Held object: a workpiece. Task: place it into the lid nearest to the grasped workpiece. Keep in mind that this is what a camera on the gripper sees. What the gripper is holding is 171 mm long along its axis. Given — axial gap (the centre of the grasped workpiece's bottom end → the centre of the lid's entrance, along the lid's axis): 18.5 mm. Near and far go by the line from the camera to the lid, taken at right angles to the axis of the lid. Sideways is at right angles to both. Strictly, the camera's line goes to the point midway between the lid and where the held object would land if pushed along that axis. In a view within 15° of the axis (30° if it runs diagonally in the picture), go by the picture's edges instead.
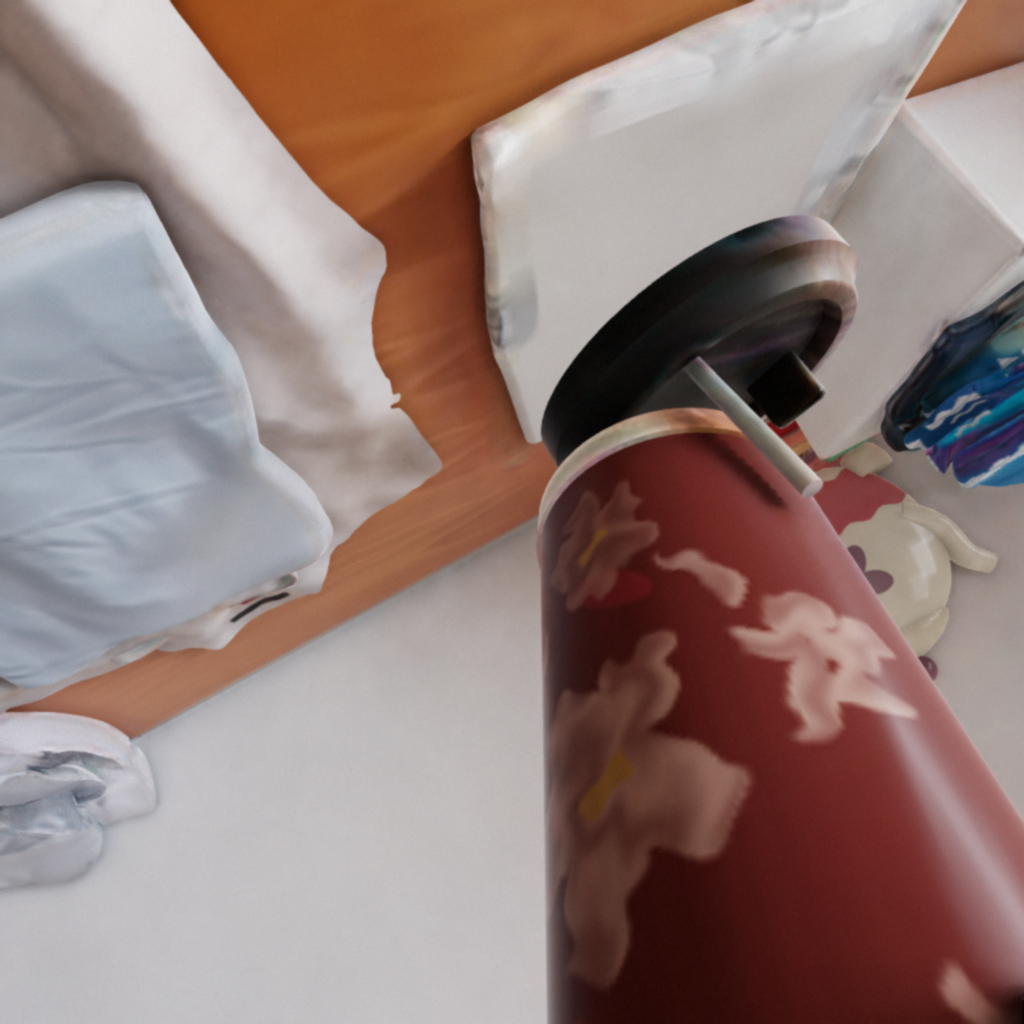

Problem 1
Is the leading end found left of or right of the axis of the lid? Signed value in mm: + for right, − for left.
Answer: -27.7
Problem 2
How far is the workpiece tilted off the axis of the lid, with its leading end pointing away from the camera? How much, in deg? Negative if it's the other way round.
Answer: 34
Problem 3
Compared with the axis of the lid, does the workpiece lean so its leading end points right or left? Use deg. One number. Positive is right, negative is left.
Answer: 10
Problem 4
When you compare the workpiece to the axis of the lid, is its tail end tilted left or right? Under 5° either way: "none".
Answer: left
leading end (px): (665, 512)
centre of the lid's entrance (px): (721, 401)
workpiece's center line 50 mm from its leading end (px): (713, 677)
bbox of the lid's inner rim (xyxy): [605, 299, 841, 482]
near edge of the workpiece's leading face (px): (612, 422)
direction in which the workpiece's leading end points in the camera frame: [-0.04, -0.66, 0.75]
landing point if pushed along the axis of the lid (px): (625, 454)
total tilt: 36°
